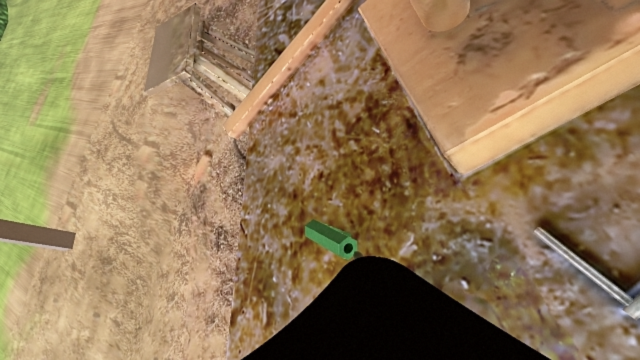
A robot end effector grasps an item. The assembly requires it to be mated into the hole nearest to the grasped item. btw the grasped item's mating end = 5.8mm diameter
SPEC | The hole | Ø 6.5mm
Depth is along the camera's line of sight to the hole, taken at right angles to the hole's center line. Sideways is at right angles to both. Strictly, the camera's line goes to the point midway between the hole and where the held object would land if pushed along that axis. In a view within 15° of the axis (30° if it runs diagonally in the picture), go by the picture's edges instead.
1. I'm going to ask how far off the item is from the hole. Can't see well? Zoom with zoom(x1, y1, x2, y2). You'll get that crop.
zoom(310, 210, 410, 310)
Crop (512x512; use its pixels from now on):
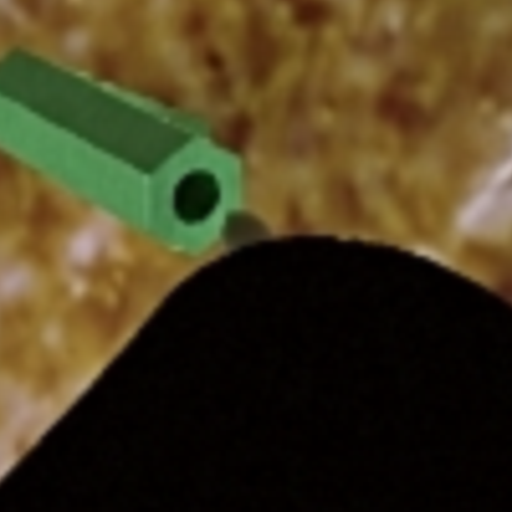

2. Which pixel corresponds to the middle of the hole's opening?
(196, 196)

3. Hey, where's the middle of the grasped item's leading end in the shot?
(230, 215)

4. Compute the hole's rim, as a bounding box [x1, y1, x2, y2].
[172, 170, 219, 223]

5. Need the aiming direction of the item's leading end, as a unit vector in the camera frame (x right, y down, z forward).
[-0.11, -0.10, 0.99]

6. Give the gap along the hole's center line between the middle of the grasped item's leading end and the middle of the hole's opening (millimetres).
7 mm

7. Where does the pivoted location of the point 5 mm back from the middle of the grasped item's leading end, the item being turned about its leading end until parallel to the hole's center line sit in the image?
(254, 229)

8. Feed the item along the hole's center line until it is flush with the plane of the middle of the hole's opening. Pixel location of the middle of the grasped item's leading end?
(196, 197)

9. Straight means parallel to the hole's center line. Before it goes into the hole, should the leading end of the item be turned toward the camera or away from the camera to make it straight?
toward

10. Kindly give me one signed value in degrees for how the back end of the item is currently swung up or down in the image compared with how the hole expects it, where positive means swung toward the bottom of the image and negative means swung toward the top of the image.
+9°

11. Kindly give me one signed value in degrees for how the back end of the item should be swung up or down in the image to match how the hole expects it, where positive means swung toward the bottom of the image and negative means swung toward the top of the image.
-9°

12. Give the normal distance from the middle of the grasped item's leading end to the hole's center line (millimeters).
0 mm
